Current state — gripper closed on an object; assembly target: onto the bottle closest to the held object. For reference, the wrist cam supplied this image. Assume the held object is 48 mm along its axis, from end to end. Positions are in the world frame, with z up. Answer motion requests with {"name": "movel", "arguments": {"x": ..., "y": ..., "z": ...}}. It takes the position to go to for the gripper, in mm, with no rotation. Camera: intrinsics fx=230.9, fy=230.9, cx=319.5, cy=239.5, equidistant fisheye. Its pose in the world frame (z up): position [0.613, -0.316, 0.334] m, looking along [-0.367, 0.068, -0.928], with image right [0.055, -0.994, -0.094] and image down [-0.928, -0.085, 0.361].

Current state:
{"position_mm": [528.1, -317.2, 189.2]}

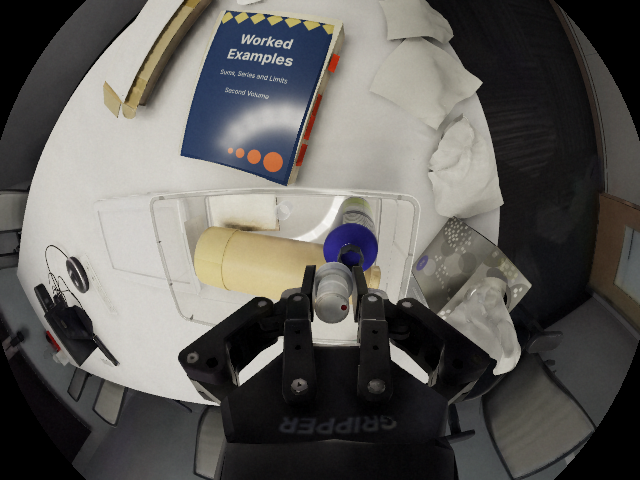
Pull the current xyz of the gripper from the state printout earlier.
[528.1, -317.2, 189.2]

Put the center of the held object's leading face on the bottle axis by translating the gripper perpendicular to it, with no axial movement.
{"name": "movel", "arguments": {"x": 529.5, "y": -330.5, "z": 189.2}}
